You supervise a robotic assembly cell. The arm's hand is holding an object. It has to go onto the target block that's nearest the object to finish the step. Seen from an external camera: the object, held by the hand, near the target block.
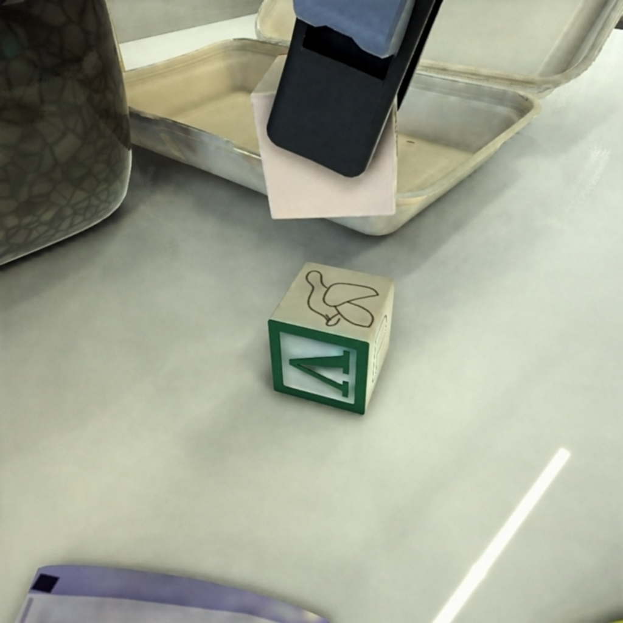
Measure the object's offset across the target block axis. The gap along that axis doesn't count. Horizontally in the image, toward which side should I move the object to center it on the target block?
The left.
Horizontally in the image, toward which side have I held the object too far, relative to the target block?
The right.
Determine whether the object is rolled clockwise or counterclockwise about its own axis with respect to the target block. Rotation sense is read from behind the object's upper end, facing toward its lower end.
counterclockwise
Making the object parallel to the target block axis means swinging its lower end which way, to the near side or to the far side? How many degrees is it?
1° to the far side
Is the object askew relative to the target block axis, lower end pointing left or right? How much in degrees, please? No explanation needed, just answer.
6° right
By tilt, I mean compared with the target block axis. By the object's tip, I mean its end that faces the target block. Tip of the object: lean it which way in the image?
Left
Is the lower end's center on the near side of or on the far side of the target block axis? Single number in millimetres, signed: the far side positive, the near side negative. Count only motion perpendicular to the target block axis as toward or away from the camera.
0.0
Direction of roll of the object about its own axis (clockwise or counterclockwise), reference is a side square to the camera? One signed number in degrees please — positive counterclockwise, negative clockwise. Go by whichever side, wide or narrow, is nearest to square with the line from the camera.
-8
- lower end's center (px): (338, 188)
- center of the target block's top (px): (334, 298)
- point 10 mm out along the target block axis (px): (334, 270)
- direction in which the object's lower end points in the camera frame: [0.12, 0.78, 0.62]
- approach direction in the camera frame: [0.02, 0.77, 0.64]
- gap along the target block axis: 35.3 mm
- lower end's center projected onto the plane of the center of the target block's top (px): (337, 298)
